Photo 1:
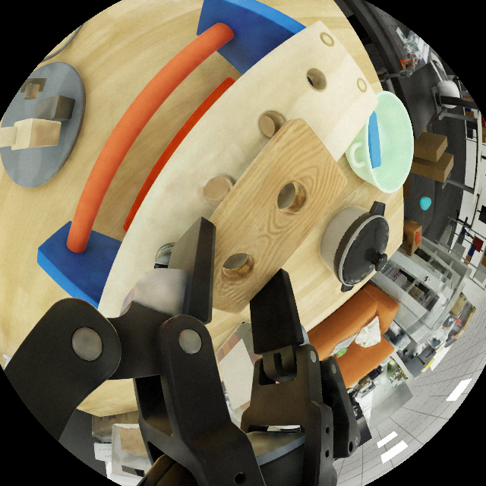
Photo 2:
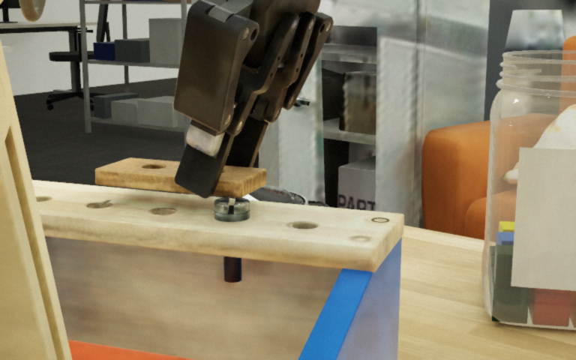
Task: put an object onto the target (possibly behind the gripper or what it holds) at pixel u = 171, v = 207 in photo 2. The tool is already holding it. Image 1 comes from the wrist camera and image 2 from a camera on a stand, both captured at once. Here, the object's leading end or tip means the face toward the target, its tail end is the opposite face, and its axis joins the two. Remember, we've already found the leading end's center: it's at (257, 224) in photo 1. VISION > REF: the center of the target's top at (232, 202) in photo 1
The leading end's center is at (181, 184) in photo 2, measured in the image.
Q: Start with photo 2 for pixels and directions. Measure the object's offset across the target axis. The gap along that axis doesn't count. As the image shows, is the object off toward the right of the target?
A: Yes
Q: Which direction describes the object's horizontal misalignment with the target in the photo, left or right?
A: Right
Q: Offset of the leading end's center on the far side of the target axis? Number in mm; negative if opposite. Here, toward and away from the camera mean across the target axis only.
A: 10.4
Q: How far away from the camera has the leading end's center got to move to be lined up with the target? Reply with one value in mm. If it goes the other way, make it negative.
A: -10.4
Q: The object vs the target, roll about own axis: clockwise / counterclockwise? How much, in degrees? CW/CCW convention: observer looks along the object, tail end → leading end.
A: Counterclockwise, 1 degree
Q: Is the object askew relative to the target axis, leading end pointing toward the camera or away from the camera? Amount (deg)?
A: Toward, 1 degree
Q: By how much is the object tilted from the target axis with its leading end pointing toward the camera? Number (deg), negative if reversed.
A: 1
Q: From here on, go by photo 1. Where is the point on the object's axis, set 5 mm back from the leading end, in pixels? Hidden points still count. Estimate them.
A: (262, 229)
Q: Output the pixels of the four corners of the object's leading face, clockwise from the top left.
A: (288, 117), (336, 177), (233, 304), (167, 280)
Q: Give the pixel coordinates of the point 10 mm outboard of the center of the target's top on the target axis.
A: (238, 208)
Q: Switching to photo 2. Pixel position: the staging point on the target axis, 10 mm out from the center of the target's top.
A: (171, 190)
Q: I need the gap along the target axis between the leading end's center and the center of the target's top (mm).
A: 10.6 mm
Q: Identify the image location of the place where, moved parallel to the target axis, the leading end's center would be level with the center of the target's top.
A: (182, 202)
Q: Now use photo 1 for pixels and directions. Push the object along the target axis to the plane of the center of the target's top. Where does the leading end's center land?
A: (249, 216)
